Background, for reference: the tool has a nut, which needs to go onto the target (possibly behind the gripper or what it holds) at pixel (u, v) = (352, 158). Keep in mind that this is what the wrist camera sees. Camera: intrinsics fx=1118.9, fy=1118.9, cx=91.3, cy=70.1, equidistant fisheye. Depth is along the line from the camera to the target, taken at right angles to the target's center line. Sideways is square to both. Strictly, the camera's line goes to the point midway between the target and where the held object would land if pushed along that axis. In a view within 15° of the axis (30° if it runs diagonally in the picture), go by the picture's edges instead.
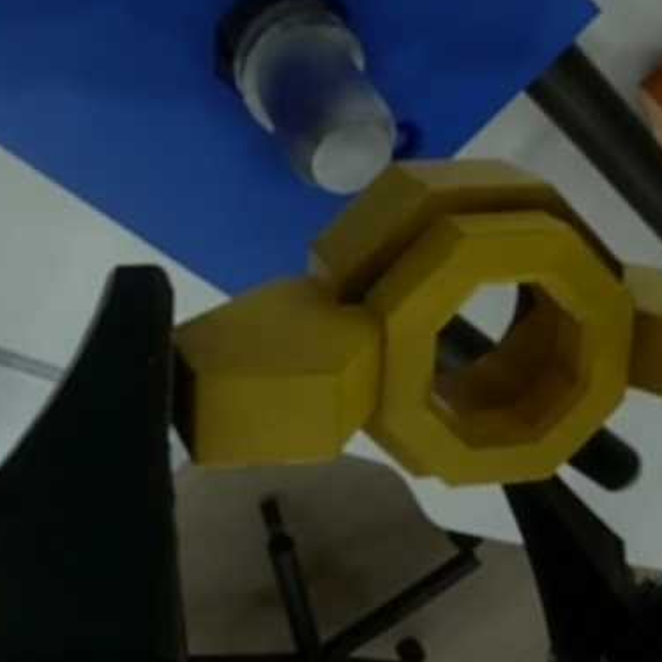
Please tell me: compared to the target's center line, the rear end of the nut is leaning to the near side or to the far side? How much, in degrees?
24.6° to the near side

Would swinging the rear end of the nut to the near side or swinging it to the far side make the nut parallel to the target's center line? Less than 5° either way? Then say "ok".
far side

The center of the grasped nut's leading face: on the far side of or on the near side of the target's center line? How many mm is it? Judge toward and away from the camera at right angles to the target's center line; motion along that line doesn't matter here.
5.0 mm to the far side

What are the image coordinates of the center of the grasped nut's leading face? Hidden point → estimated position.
(438, 292)

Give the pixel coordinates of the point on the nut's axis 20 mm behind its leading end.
(490, 342)

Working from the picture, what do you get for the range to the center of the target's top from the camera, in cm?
15.8 cm

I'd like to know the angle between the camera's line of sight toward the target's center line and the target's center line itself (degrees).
39.4

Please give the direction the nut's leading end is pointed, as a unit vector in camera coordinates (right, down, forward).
[0.00, -0.08, 1.00]

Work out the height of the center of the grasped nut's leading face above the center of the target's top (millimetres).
25.6

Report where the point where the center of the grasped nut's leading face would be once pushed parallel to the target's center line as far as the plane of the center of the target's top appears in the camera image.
(370, 179)
